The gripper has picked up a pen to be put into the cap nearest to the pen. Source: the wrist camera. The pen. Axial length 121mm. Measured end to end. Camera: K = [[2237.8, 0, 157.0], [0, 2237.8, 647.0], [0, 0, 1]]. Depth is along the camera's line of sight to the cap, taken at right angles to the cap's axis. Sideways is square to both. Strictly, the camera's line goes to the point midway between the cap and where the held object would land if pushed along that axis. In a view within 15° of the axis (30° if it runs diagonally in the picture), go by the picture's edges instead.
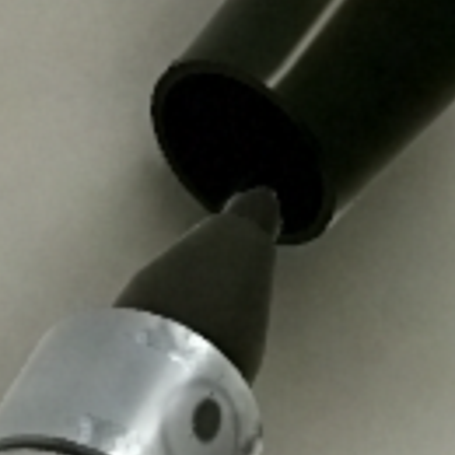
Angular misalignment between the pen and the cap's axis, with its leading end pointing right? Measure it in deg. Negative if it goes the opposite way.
-8.2
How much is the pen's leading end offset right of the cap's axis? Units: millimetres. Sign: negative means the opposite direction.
3.1
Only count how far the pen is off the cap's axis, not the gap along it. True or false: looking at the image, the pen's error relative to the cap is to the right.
True
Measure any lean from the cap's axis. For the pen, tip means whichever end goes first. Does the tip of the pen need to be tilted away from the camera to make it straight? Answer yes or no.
no
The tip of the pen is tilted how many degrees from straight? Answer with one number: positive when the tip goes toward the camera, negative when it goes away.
-15.8°
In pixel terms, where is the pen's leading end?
[267, 193]
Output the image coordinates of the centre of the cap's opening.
[242, 155]
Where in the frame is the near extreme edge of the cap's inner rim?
[282, 110]
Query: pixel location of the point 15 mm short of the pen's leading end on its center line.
[193, 324]
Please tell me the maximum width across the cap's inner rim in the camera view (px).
197
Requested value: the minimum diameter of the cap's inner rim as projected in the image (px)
116
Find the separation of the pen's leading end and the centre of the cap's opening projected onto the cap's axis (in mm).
1.2
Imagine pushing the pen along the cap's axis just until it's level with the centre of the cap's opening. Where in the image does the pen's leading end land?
[277, 182]
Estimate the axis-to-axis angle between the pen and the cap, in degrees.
17.8
